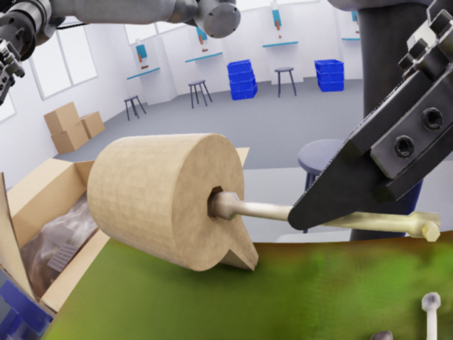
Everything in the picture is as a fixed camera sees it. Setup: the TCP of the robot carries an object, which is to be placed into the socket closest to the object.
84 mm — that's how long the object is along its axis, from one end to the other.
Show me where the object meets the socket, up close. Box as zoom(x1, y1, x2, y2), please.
zoom(150, 140, 290, 280)
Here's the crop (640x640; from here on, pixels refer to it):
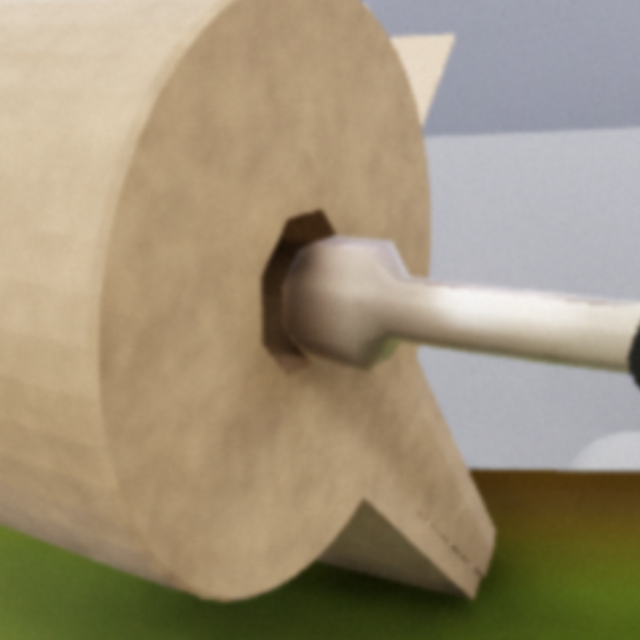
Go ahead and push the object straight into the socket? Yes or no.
Yes. It's lined up and straight, so slide it straight in.
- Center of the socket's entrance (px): [304, 292]
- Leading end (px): [308, 295]
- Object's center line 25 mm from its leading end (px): [584, 332]
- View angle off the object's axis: 60°
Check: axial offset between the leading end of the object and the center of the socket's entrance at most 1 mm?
Yes
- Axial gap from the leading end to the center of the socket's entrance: 0.4 mm
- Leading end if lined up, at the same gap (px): [308, 292]
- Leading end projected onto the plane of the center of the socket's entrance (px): [305, 295]
